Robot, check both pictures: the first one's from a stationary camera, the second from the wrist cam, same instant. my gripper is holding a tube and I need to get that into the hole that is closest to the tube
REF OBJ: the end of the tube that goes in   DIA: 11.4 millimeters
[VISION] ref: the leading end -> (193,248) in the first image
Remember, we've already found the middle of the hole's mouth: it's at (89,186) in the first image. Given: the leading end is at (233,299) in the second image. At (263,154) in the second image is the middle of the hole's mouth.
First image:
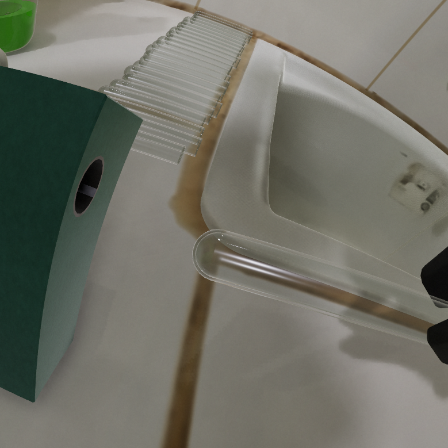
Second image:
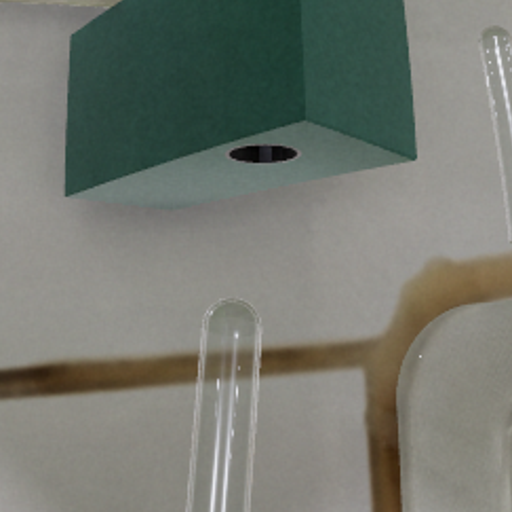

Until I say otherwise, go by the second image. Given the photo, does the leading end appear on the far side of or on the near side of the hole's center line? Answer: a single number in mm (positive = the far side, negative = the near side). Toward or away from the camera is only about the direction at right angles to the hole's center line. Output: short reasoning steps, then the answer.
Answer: The second image: leading end at (233,299), hole at (263,154)
The first image: leading end at (193,248), hole at (89,186)
Let g be the gap along the axis, d the offset away from the second image's camera, and s the offset to the right in the second image
s ≈ -6.1 mm
In the second image it looks 27.5 mm out along the axis: 0.96 g + 0.26 d + 0.01 s = 27.5
In the first image it looks 4.0 mm across the axis (down is positive): 0.56 d - 0.83 s = 4.0
Solving: g = 29.2 mm, d = -1.9 mm
Answer: -1.9

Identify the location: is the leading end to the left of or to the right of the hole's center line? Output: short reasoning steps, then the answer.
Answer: Leading end at (233,299), hole at (263,154)
Gap along the axis ≈ 29.1 mm
Pushed straight in, it lands at (232,152)
Its miss has a component of 30.9 px left
Scale that way ≈ 5.05 px/mm
Offset = 30.9 / 5.05 = 6.1 mm
Answer: left

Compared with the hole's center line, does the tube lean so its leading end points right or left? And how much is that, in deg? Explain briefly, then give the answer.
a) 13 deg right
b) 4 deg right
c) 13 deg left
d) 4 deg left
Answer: Leading end at (233,299)
30 mm back along its center line: (222,455)
If it were straight, that would be at (234,454)
The difference has a component of 11.0 px left
At about 5.32 px/mm, that's 11.0 / 5.32 = 2.1 mm
Its rear end leans asin(2.1 / 30) = 4° that way, so its leading end points right
Answer: b

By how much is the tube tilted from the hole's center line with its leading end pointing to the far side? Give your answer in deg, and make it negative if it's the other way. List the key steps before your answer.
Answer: If it were straight, the tube would be seen about 87° from end-on
It's seen about 69° from end-on
Its rear end leans 87 - 69 = 18° to the near side, so its leading end points to the far side
Answer: 18
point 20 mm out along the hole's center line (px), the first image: (164,216)
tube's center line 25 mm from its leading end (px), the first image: (304,280)
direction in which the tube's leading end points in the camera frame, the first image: [-0.96, -0.29, 0.01]
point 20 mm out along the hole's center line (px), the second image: (264,253)
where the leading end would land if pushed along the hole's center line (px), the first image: (76,201)

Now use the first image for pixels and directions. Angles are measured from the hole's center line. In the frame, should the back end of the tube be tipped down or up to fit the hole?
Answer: down

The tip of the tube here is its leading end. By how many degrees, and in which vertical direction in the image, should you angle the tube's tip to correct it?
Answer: 6° up
